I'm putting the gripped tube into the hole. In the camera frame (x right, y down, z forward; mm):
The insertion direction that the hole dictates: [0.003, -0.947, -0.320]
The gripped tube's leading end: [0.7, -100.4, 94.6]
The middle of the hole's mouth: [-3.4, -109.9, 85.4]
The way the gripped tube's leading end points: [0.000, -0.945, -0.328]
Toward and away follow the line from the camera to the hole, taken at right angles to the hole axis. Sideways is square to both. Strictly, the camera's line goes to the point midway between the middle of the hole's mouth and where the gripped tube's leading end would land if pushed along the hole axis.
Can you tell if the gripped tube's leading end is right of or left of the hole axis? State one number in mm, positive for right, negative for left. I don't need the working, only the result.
4.3
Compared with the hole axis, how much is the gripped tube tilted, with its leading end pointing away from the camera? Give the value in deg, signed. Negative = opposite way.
-0.4
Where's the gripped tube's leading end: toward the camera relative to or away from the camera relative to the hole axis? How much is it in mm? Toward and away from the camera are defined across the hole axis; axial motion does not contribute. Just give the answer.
5.6 mm away
